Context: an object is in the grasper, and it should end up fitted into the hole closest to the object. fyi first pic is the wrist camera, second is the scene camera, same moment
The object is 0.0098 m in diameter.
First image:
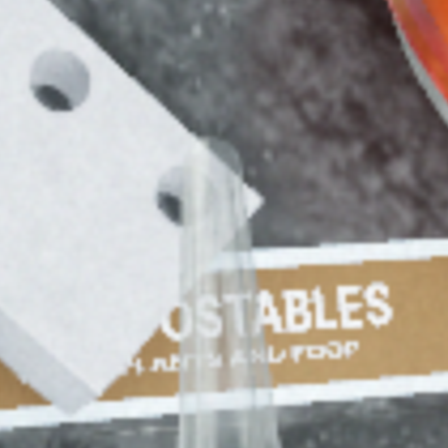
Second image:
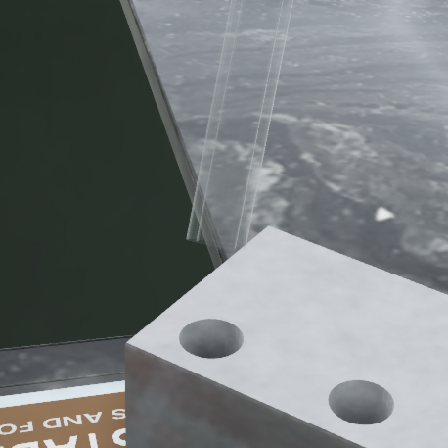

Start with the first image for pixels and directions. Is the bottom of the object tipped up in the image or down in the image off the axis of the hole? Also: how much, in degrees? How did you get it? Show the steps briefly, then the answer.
Bottom at [211, 167]
50 mm back along its center line: [216, 247]
If it were straight, that would be at [300, 69]
The difference has a component of 169.3 px down in the image
At about 7.29 px/mm, that's 169.3 / 7.29 = 23.2 mm
Its tail end leans asin(23.2 / 50) = 28° that way, so its bottom points up in the image
So: 28 degrees up

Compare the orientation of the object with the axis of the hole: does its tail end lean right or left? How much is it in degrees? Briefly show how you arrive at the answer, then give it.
Bottom at [211, 167]
50 mm back along its center line: [216, 247]
If it were straight, that would be at [300, 69]
The difference has a component of 70.5 px left
At about 6.97 px/mm, that's 70.5 / 6.97 = 10.1 mm
Its tail end leans asin(10.1 / 50) = 12° that way, so its bottom points right
So: 12 degrees left
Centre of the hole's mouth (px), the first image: [185, 195]
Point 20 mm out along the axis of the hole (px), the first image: [212, 165]
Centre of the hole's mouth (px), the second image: [211, 338]
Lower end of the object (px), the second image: [216, 244]
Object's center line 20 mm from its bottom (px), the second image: [238, 126]
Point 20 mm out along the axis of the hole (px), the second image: [215, 243]
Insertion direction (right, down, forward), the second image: [-0.14, 0.82, 0.55]
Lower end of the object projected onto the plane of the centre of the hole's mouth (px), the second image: [211, 337]
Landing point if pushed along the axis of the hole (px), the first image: [185, 196]

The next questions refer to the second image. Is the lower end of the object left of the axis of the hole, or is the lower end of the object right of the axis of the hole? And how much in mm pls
0.0 mm

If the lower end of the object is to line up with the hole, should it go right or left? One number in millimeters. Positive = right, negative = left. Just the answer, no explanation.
0.0

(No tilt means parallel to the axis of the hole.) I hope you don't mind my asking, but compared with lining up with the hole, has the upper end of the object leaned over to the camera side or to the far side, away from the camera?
Far side

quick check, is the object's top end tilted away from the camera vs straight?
yes
